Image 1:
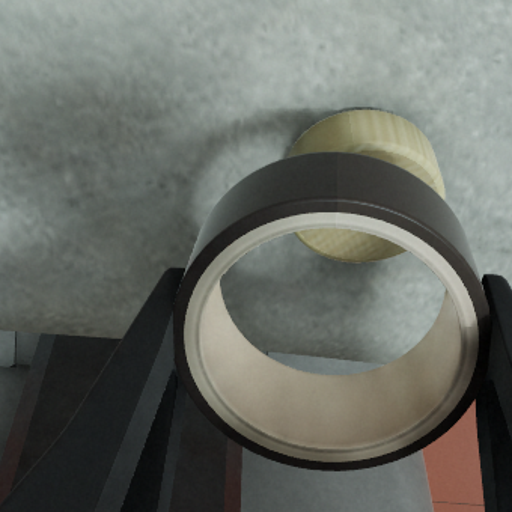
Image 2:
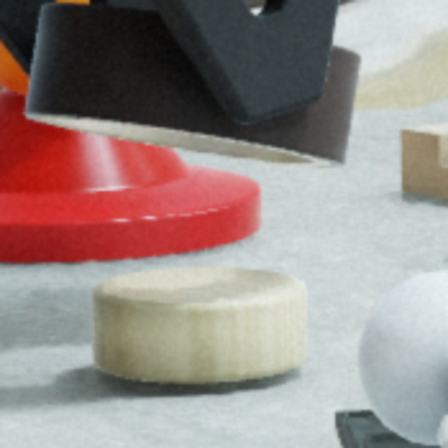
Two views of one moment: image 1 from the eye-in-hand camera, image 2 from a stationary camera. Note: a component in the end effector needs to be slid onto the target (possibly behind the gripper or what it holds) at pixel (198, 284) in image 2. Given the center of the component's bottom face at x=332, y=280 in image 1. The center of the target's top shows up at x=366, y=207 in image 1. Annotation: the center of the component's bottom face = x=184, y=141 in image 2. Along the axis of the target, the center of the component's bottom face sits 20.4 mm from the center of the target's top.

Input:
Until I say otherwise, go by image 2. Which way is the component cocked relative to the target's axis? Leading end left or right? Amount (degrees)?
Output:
10 degrees left
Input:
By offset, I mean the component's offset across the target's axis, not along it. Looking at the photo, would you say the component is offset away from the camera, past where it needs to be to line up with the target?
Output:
Yes
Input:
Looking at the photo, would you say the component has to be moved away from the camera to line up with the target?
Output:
No
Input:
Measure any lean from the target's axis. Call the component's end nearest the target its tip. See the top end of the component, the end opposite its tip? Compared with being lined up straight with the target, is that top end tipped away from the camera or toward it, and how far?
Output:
Away from the camera, 12 degrees.
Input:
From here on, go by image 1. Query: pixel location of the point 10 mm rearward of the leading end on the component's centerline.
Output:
x=331, y=315
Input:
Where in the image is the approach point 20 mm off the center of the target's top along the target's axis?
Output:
x=379, y=286
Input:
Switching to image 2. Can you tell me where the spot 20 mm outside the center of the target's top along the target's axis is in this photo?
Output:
x=195, y=152
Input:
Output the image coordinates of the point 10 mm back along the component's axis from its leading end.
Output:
x=194, y=76
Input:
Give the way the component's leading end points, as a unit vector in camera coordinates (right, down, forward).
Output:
[-0.15, 0.99, -0.04]
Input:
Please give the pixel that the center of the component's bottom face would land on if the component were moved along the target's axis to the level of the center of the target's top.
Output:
x=187, y=274
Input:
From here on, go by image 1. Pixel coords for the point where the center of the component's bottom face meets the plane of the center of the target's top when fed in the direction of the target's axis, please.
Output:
x=324, y=200
